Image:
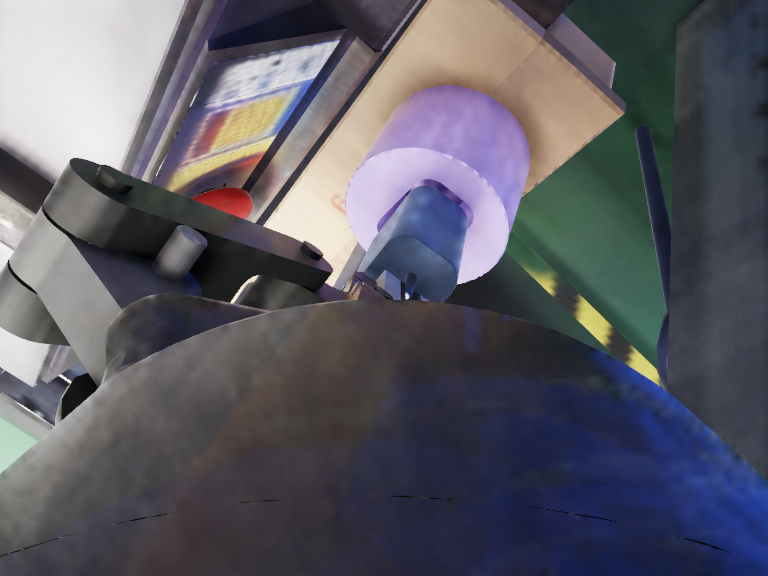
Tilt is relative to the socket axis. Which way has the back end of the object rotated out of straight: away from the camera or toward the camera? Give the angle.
Toward the camera, 19°
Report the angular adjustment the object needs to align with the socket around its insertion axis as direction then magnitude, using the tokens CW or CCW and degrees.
CW 4
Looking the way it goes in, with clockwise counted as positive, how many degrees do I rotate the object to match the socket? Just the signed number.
+4
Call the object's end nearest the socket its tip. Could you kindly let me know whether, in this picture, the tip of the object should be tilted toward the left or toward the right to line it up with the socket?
The tip should be tilted toward the right.
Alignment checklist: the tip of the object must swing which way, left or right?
right
